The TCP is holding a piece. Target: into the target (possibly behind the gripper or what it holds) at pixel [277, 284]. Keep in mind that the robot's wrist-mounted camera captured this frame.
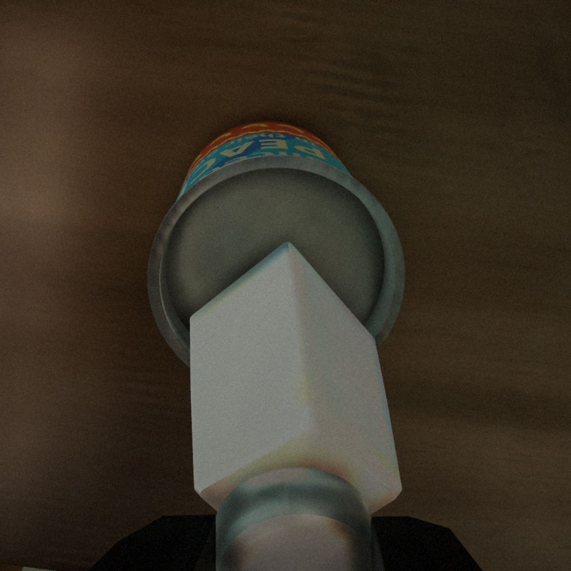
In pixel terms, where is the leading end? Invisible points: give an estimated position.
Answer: (282, 327)

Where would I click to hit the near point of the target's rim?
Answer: (263, 168)

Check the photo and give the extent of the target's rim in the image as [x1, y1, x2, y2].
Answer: [159, 168, 394, 387]

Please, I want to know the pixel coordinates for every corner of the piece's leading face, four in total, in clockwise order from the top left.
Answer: (185, 313), (288, 238), (376, 339), (277, 404)

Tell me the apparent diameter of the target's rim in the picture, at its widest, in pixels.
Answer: 235

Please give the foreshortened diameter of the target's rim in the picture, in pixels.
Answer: 217

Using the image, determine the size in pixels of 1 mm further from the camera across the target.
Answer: 3.6

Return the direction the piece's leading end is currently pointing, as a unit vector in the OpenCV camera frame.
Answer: [-0.05, -0.48, 0.87]

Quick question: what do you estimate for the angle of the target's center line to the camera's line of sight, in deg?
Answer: 21

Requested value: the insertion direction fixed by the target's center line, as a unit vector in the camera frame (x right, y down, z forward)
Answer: [-0.05, -0.36, 0.93]

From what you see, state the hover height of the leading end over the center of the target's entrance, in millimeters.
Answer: 7

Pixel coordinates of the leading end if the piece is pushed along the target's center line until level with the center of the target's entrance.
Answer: (281, 316)

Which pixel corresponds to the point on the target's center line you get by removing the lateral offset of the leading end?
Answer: (278, 294)

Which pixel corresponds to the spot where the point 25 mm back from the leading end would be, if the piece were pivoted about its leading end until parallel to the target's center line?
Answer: (288, 374)

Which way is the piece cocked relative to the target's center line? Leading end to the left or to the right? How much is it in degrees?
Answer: 1° right

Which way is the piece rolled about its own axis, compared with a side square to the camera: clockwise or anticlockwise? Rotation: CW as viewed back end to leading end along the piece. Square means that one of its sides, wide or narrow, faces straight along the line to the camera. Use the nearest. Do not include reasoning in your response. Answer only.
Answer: anticlockwise

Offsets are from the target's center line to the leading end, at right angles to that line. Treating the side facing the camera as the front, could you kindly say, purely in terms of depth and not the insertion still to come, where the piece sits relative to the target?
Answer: Behind it

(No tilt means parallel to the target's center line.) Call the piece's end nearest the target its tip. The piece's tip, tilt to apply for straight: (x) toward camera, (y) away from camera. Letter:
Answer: y
